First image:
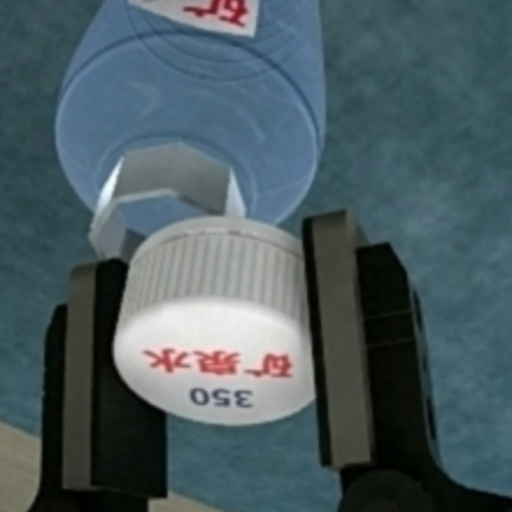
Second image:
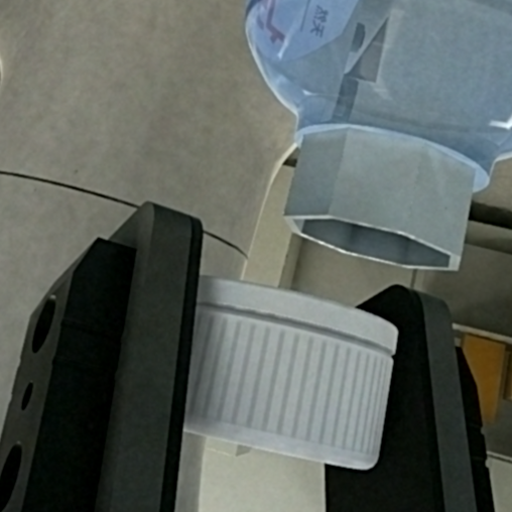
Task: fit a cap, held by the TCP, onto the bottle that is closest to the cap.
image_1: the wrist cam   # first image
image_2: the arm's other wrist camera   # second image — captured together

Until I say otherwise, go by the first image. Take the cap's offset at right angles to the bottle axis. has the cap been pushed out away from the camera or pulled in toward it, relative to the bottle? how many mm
pulled in toward the camera, 5.9 mm
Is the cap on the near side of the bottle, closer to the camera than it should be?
Yes
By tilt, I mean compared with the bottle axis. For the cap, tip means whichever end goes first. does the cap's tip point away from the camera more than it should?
no
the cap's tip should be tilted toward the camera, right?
no
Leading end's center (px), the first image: [229, 287]
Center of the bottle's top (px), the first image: [163, 247]
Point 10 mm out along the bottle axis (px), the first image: [154, 287]
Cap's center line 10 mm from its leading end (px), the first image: [223, 336]
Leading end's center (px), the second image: [275, 304]
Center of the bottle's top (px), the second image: [371, 243]
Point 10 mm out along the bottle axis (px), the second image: [356, 312]
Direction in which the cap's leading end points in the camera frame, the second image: [0.20, -0.89, 0.41]
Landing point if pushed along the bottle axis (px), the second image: [298, 213]
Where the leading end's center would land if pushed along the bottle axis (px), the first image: [236, 234]
